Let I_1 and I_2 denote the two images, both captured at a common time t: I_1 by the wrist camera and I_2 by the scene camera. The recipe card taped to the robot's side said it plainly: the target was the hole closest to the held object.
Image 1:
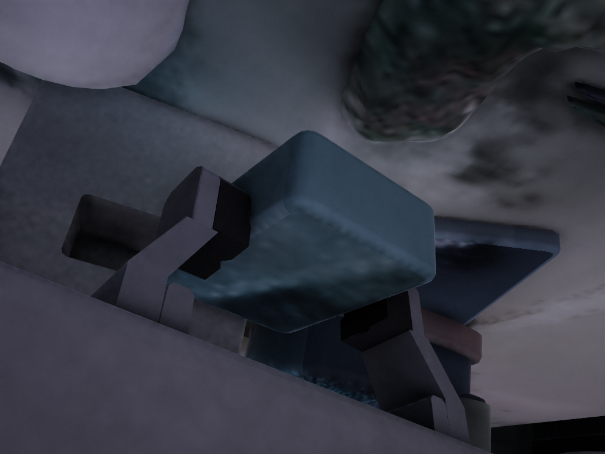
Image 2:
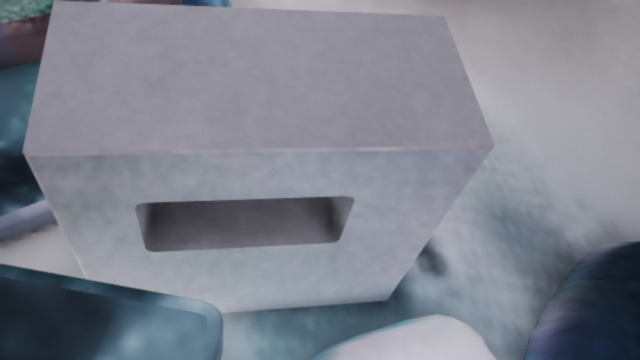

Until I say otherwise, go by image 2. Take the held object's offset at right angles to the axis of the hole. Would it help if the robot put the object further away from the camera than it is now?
Yes
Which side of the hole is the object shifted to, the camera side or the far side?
The camera side, 10 mm.
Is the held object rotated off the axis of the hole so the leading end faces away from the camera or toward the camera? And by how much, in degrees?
Toward, 7°
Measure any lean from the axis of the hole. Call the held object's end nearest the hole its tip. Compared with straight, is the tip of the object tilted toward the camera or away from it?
The tip is tilted 7° toward the camera.
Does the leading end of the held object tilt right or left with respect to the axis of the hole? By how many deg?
Right, 15°
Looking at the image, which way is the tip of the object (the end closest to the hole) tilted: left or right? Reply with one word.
right
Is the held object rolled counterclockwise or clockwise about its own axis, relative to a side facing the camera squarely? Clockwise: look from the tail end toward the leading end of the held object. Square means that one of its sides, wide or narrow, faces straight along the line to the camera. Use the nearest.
Counterclockwise
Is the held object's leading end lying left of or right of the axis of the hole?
Left
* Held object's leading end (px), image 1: x=231, y=282
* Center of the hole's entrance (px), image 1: x=144, y=244
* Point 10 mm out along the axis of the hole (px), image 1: x=149, y=233
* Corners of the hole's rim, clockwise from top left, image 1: x=83, y=192, x=219, y=235, x=204, y=295, x=58, y=254
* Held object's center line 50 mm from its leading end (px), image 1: x=340, y=222
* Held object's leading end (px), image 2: x=106, y=295
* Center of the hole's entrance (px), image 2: x=247, y=225
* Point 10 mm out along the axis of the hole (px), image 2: x=250, y=264
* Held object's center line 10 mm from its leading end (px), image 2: x=86, y=350
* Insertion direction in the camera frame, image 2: [-0.13, -0.83, 0.54]
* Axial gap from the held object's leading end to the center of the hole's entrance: 20 mm
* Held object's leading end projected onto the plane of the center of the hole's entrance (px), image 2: x=113, y=203
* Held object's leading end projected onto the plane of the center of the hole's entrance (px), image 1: x=215, y=299
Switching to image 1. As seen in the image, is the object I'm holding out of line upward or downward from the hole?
downward
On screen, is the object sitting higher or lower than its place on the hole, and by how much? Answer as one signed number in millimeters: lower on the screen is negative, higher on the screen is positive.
-16 mm
